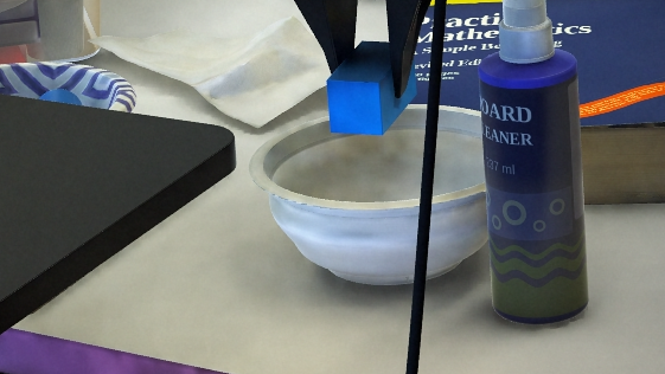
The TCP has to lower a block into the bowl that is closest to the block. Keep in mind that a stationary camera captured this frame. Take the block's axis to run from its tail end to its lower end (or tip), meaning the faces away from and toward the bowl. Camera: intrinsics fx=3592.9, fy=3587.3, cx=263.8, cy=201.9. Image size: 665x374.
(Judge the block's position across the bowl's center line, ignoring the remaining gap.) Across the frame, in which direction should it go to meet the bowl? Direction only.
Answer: right
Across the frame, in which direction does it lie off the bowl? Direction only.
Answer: left
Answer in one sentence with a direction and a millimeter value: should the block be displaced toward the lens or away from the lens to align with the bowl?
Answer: It should be displaced 17.3 mm away from the lens.
